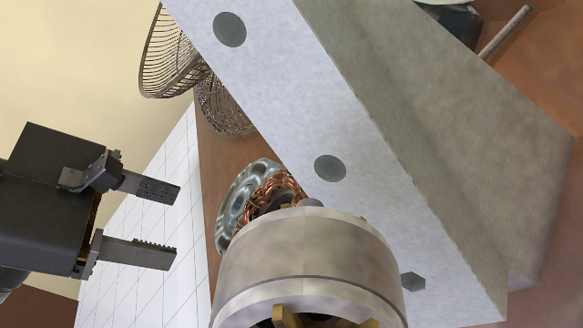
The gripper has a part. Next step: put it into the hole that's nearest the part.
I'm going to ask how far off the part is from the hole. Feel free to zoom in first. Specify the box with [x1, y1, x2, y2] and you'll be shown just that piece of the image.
[200, 70, 390, 260]
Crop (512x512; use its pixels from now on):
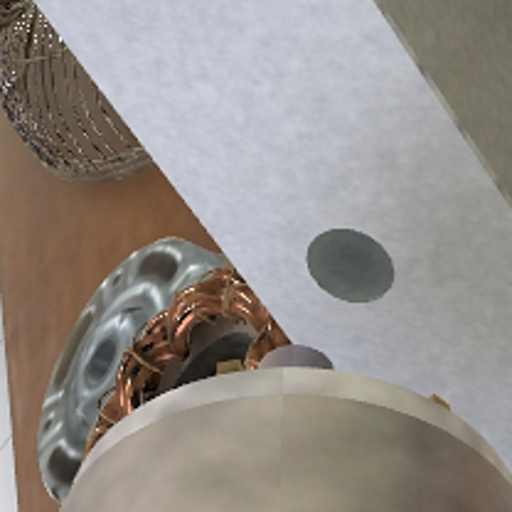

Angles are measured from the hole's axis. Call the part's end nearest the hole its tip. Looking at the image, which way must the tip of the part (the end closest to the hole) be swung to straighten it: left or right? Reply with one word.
right

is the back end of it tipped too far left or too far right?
right

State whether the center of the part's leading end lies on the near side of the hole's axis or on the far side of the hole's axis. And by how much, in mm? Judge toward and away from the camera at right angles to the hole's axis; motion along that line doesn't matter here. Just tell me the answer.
Near side, 2.8 mm

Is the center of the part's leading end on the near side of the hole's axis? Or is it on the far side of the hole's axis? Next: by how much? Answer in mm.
Near side, 2.8 mm
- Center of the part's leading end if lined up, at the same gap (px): (289, 388)
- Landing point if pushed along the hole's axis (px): (355, 252)
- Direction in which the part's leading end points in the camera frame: [0.04, -0.60, 0.80]

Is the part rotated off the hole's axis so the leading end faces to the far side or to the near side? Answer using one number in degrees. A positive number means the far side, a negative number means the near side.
6

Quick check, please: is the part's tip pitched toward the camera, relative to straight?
No
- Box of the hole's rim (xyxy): [305, 228, 395, 302]
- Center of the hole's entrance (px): (350, 266)
